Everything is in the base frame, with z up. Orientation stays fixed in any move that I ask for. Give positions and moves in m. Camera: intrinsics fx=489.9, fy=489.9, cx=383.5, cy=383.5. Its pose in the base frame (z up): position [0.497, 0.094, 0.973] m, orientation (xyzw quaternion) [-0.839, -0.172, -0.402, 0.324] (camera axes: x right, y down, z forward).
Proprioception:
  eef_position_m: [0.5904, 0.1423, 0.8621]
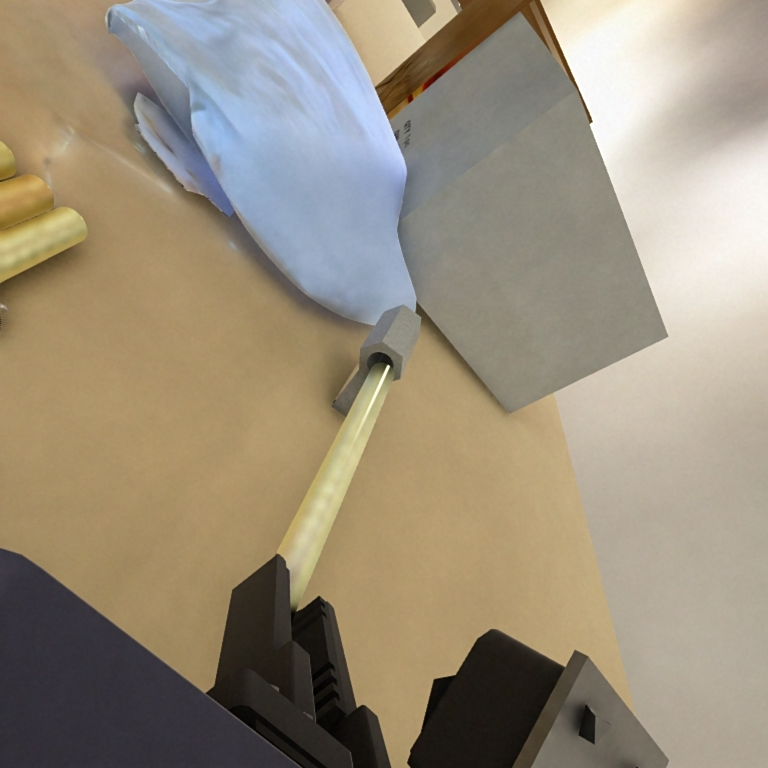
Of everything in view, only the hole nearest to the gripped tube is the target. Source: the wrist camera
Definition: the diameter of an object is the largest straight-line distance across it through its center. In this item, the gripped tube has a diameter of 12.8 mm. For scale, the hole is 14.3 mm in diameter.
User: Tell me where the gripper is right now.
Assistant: [0.5904, 0.1423, 0.8621]
